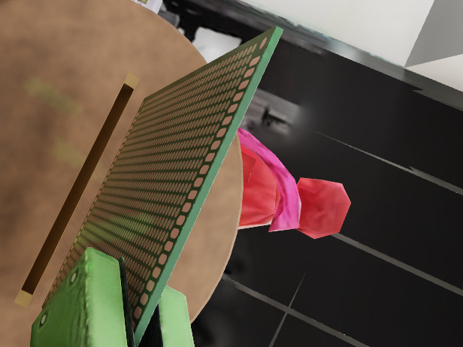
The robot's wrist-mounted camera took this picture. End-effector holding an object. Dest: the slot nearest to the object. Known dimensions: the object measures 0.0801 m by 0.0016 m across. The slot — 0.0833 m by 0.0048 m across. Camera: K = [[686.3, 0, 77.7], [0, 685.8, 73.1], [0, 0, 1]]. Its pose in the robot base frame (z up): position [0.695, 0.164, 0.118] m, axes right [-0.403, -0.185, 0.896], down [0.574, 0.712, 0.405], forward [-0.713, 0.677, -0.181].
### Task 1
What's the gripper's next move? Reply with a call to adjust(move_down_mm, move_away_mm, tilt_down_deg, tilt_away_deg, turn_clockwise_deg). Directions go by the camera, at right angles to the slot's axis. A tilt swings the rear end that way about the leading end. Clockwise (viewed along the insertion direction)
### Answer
adjust(-3.8, -2.0, 0, 18, 1)
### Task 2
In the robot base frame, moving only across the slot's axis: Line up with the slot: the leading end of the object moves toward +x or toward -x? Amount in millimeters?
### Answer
2.0 mm -x
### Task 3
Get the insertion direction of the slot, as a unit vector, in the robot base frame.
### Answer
[-0.46, 0.73, -0.50]
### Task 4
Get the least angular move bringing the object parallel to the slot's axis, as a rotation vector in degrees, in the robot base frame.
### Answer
[-14, -11, -3]
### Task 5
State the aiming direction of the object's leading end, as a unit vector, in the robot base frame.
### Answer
[-0.57, 0.79, -0.22]
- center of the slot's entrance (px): (80, 185)
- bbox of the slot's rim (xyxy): [20, 82, 134, 295]
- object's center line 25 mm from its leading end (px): (107, 203)
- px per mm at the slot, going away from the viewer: 2.5
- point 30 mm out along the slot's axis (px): (117, 193)
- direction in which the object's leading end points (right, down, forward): [-0.11, 0.15, 0.98]
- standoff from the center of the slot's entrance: 12.1 mm
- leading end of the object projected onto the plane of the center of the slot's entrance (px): (82, 196)
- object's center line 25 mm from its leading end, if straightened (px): (129, 209)
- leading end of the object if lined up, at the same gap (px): (93, 188)
